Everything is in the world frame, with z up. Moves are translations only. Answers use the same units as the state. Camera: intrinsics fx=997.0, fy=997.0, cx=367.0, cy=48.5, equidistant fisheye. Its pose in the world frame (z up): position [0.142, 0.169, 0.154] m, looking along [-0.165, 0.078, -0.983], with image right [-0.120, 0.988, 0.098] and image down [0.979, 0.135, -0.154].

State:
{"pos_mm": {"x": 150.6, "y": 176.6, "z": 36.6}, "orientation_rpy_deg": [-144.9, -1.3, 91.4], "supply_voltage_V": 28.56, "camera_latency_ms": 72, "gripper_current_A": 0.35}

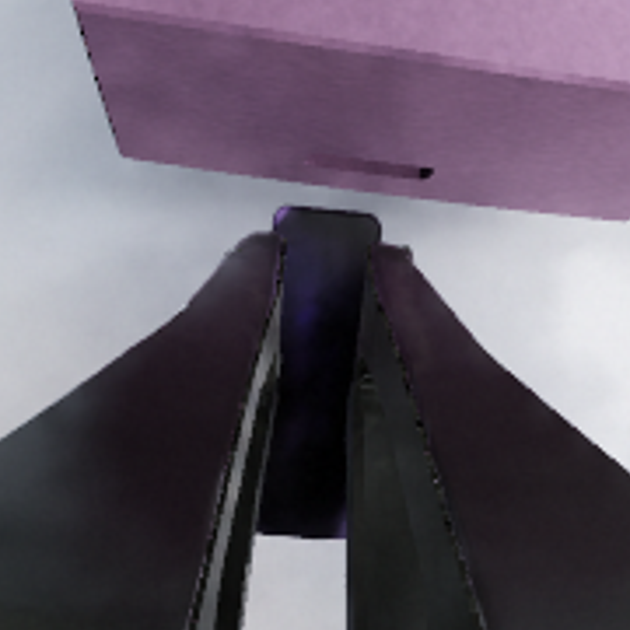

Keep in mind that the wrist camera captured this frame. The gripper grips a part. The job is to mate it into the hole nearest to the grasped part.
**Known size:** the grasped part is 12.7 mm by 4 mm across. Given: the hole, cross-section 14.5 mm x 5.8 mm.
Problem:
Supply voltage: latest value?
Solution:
28.56 V
